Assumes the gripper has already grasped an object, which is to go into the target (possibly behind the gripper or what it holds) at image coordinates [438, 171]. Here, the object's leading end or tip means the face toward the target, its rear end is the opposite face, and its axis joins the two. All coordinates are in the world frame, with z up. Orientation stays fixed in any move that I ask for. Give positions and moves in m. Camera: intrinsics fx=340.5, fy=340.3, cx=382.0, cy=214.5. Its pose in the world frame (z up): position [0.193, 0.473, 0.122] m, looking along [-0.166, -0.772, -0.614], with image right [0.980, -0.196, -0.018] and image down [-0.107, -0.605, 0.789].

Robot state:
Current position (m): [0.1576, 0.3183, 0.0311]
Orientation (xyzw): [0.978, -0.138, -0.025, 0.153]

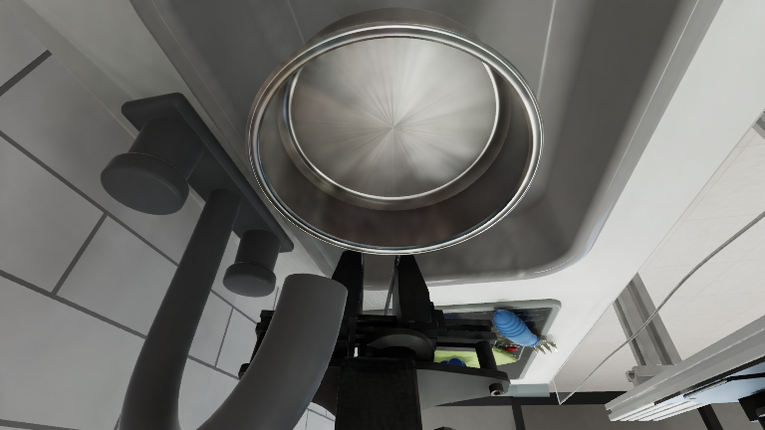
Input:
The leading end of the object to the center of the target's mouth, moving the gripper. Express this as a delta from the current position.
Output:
[0.0160, -0.0321, -0.0036]
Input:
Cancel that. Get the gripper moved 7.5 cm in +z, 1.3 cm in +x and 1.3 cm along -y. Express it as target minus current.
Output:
[0.0130, -0.0130, 0.0750]
